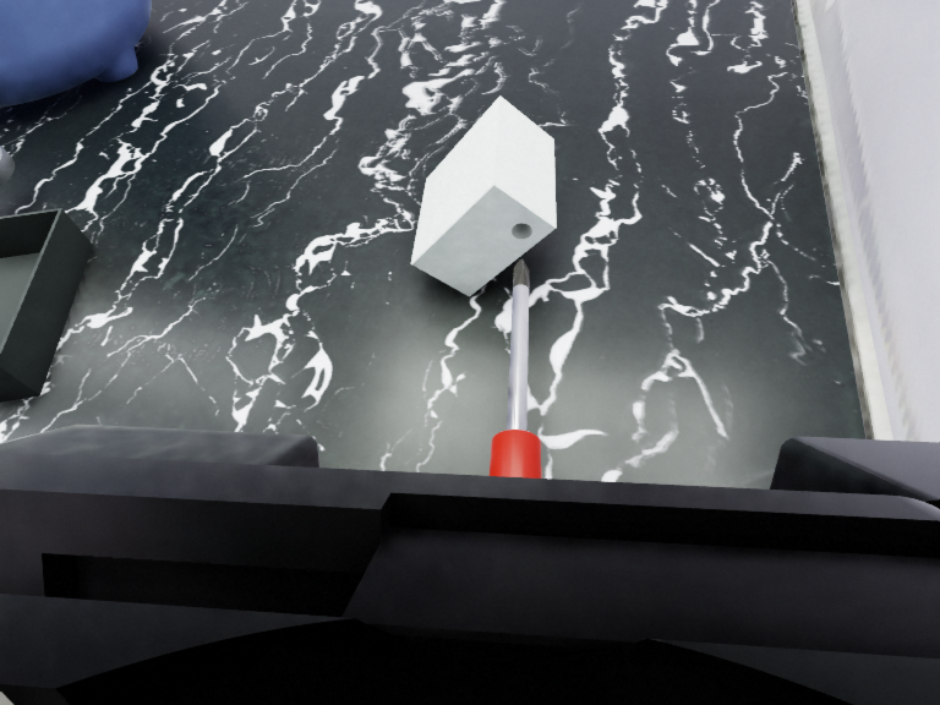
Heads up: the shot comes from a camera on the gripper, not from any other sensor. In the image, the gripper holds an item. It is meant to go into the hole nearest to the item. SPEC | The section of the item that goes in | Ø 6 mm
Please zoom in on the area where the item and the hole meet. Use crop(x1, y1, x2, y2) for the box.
crop(460, 170, 610, 320)
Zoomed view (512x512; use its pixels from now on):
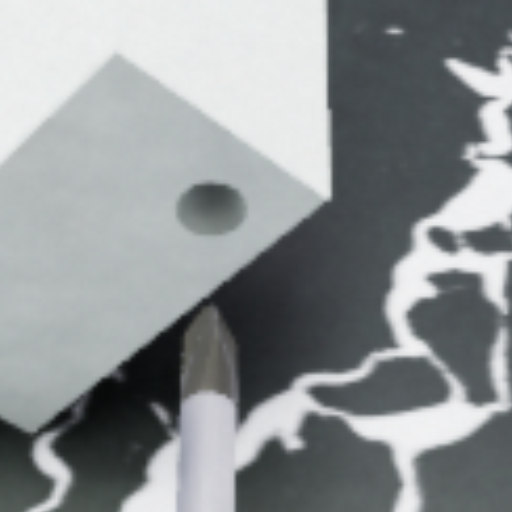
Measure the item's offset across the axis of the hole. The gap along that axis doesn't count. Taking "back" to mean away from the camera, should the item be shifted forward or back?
back
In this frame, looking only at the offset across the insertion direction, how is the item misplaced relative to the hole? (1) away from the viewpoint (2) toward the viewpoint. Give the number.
2
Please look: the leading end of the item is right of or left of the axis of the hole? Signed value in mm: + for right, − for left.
+0.3
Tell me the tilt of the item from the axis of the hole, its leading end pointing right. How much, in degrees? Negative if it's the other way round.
0
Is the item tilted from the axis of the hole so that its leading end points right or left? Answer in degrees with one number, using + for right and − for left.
0
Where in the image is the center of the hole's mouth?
(211, 209)
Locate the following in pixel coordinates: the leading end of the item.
(211, 308)
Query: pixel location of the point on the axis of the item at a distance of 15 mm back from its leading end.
(208, 405)
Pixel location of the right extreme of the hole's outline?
(247, 209)
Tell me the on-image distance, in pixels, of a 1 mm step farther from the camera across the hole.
6.4
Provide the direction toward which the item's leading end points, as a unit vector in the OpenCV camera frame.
[0.08, -0.79, 0.61]
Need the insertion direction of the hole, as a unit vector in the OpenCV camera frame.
[0.07, -0.82, 0.57]
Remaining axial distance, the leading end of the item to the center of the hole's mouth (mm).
18.7 mm
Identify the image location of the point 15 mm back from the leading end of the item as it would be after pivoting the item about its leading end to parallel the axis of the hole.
(208, 409)
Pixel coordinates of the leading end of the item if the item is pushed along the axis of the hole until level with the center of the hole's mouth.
(214, 192)
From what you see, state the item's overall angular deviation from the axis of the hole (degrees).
3
